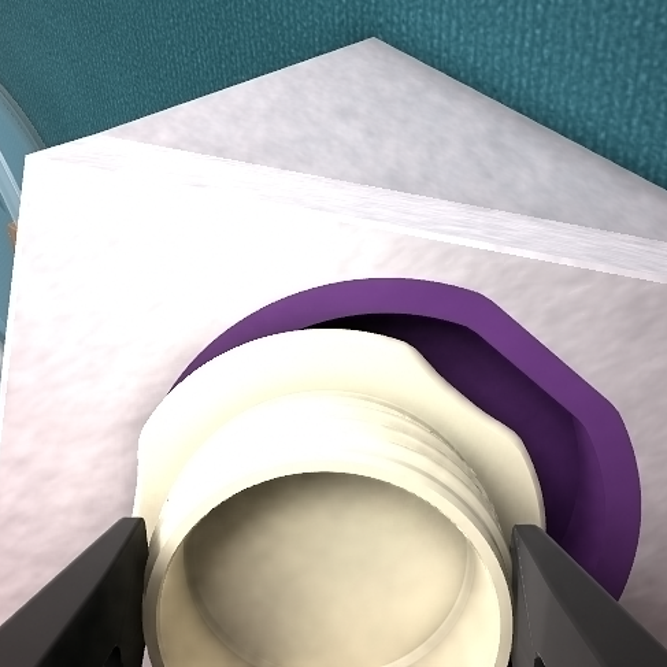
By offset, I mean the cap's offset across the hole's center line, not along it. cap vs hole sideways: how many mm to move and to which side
8.6 mm, right

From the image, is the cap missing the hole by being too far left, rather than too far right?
Yes
